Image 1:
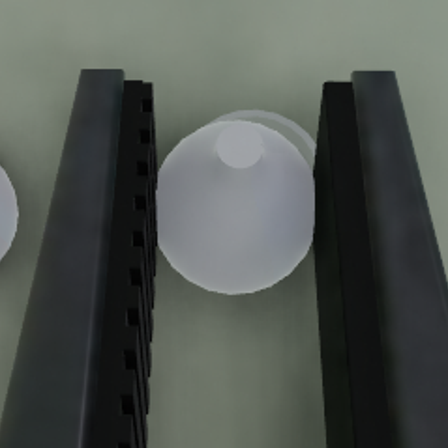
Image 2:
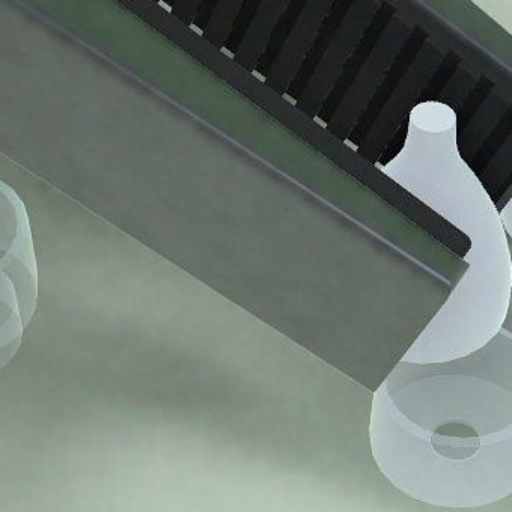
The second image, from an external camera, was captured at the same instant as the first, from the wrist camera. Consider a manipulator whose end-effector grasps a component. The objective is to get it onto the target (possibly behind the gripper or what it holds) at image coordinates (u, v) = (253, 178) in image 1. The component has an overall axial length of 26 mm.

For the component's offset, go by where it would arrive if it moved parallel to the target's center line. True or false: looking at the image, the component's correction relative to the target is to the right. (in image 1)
True
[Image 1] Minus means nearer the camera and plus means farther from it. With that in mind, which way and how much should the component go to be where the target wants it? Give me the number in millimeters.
+7.2 mm
